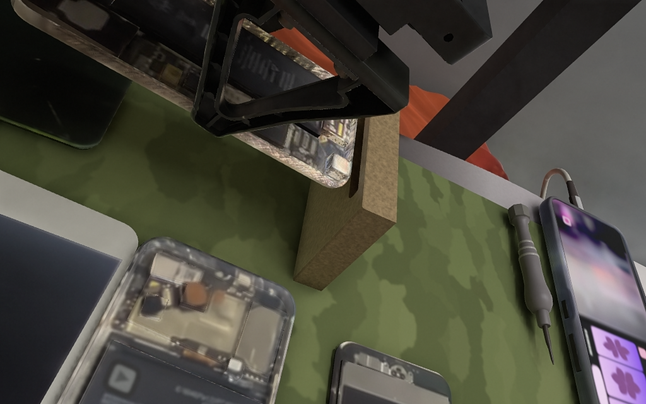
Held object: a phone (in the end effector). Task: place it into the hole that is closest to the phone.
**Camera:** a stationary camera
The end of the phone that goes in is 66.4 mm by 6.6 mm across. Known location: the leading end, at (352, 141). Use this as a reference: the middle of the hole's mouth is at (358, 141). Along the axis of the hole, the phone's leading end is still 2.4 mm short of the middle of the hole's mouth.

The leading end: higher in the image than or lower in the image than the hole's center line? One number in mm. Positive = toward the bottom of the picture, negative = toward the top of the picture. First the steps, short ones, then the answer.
Leading end at (352, 141), hole at (358, 141)
Gap along the axis ≈ 2.4 mm
Pushed straight in, it lands at (357, 143)
Its miss has a component of 2.9 px toward the bottom of the picture
Scale that way ≈ 2.19 px/mm
Offset = 2.9 / 2.19 = 1.3 mm
Answer: +1.3
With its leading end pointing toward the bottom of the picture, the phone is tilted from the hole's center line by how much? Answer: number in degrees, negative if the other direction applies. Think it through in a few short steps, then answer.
Leading end at (352, 141)
50 mm back along its center line: (258, 84)
If it were straight, that would be at (252, 93)
The difference has a component of 10.9 px toward the top of the picture
At about 2.36 px/mm, that's 10.9 / 2.36 = 4.6 mm
Its rear end leans asin(4.6 / 50) = 5° that way, so its leading end points toward the bottom of the picture
Answer: +5
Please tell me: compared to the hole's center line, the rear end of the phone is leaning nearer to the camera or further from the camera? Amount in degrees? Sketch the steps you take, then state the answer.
If it were straight, the phone would be seen about 74° from end-on
It's seen about 70° from end-on
Its rear end leans 74 - 70 = 4° nearer to the camera, so its leading end points further from the camera
Answer: 4° nearer
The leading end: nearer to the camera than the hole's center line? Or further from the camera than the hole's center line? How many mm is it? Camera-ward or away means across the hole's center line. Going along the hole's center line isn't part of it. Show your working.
Leading end at (352, 141), hole at (358, 141)
Gap along the axis ≈ 2.4 mm
Pushed straight in, it lands at (357, 143)
Its miss has a component of 0.5 px further from the camera
Scale that way ≈ 0.63 px/mm
Offset = 0.5 / 0.63 = 0.8 mm
Answer: 0.8 mm further
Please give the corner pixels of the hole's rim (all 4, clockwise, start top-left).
(368, 89), (357, 190), (348, 201), (359, 101)
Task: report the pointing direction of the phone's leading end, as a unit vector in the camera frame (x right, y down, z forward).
[0.82, 0.44, 0.36]
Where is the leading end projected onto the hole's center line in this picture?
(354, 138)
